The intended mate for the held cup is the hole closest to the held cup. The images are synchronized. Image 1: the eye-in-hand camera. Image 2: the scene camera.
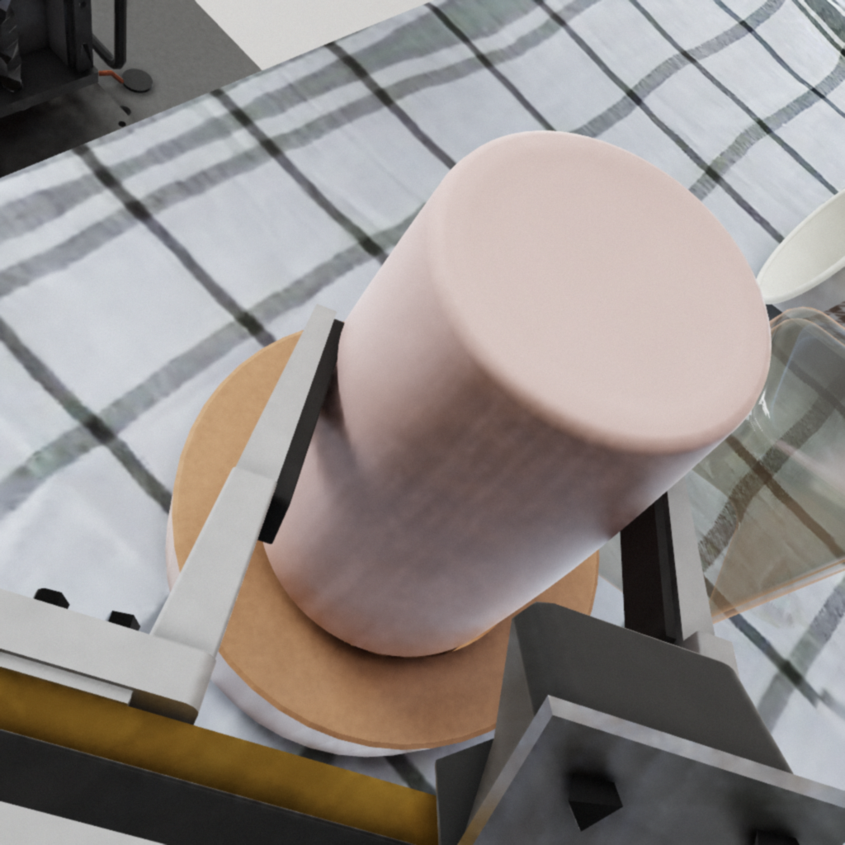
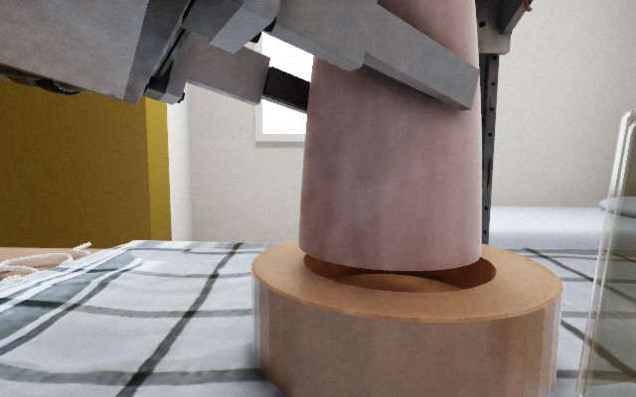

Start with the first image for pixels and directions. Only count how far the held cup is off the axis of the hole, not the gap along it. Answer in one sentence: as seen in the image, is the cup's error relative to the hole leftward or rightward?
Its error is leftward.
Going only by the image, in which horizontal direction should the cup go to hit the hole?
Rightward
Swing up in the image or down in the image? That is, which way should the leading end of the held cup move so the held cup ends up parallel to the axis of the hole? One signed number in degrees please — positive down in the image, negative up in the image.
-1
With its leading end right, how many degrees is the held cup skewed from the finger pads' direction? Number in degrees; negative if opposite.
0
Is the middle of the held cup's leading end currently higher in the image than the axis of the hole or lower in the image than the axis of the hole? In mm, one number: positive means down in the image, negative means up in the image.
3
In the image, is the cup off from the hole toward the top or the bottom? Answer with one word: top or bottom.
bottom
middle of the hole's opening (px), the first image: (404,509)
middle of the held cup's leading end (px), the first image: (400,512)
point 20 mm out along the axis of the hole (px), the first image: (428,484)
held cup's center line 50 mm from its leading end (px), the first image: (470,433)
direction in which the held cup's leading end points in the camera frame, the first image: [-0.32, 0.43, 0.84]
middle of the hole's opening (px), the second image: (395,259)
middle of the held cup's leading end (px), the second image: (386,246)
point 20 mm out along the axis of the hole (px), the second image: (396,213)
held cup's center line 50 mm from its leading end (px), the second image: (390,128)
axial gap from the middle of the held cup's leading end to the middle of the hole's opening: 6 mm
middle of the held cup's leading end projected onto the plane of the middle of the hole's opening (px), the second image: (385,259)
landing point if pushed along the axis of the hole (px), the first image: (394,518)
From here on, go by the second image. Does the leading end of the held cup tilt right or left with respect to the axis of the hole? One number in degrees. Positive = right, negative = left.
0
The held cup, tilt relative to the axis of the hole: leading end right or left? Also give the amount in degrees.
0 deg
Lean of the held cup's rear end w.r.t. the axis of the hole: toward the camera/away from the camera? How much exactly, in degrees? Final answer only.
away, 1 deg
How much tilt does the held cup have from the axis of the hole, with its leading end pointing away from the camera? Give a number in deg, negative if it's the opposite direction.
-1
